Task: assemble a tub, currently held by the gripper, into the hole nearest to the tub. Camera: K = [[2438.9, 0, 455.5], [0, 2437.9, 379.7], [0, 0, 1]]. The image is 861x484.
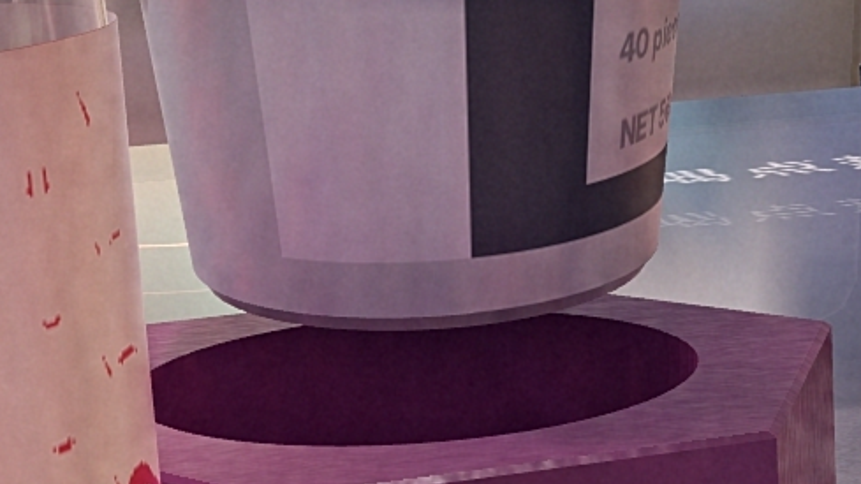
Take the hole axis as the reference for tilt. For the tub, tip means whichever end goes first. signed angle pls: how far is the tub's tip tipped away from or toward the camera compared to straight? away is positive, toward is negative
+6°

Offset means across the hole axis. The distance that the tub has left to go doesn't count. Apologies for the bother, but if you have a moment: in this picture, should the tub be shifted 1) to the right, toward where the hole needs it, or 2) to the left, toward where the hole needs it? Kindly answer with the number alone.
2

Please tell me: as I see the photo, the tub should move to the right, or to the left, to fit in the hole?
To the left

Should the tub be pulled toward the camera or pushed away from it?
pulled

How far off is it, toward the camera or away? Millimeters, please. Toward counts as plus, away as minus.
-11.4 mm

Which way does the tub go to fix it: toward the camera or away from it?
Toward the camera, 11.4 mm.
